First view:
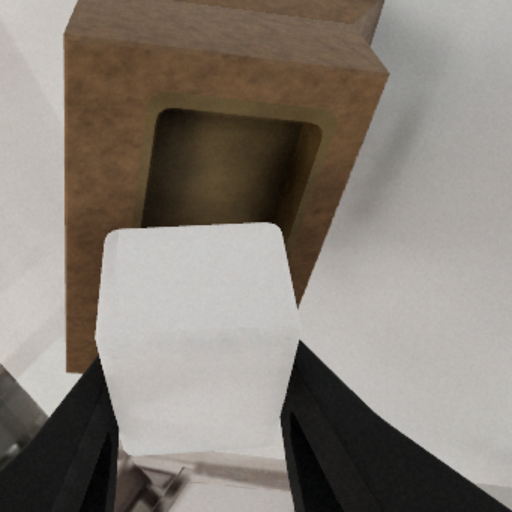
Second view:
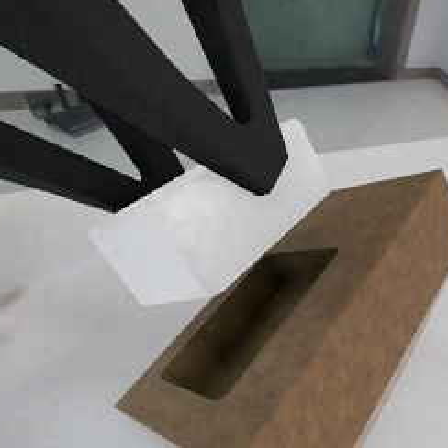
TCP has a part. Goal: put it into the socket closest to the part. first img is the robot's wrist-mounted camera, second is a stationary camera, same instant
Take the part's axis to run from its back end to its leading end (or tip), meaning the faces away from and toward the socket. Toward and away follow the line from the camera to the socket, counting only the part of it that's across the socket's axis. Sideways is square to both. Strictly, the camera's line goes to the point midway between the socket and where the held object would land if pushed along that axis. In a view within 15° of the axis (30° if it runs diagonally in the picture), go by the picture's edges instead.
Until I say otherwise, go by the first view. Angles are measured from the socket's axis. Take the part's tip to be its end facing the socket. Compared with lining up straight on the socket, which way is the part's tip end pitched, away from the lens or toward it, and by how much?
Toward the lens, 8°
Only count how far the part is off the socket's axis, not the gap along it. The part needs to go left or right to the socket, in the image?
Right
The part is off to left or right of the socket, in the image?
Left
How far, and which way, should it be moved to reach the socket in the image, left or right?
6.9 mm right
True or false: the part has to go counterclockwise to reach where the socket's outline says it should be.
False.
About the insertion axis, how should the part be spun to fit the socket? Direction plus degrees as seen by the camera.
CW 10°
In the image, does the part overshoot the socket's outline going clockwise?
No.
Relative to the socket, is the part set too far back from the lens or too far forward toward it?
Too far back from the lens, 7.9 mm.
